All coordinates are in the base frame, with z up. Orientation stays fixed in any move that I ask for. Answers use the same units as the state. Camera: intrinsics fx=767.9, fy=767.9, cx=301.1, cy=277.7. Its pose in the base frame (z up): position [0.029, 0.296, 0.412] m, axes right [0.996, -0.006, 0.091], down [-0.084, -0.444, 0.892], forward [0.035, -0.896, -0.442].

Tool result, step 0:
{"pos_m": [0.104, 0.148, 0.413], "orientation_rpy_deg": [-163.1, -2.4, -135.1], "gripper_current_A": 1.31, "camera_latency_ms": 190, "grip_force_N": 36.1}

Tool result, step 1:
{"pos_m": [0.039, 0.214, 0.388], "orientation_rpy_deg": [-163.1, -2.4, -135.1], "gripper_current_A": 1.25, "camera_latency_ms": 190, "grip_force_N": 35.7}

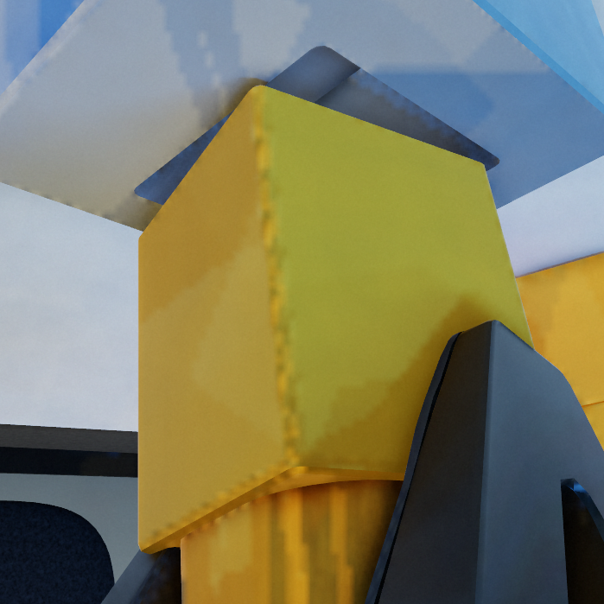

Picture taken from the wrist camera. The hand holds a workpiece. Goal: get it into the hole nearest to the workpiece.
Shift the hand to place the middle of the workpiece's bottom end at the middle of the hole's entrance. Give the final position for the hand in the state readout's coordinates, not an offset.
[0.041, 0.216, 0.386]
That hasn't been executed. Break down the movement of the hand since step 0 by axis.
[-0.065, 0.066, -0.025]
